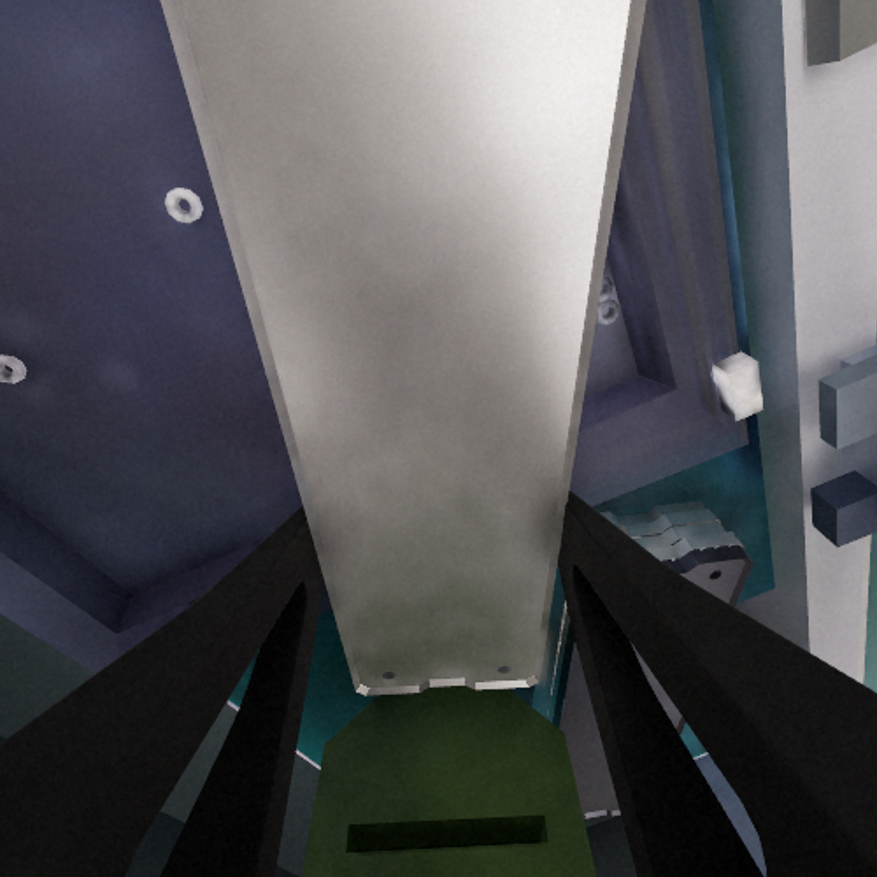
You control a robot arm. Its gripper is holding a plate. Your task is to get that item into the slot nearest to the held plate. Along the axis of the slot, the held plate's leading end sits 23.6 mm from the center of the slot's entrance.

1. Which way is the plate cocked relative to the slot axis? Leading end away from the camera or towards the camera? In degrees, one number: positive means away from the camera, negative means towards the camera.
4
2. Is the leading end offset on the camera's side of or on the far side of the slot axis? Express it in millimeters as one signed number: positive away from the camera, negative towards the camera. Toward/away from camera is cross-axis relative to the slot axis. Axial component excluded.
24.1
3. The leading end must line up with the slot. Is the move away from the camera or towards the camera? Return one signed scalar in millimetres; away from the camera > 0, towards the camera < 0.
-24.1
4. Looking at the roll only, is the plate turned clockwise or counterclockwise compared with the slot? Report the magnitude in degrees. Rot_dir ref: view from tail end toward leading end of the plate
0°
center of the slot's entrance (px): (446, 833)
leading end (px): (447, 683)
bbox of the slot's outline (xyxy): [344, 814, 549, 852]
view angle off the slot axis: 17°
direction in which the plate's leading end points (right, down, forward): [0.03, 0.85, 0.52]
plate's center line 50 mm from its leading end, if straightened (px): (442, 563)
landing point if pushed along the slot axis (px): (449, 725)
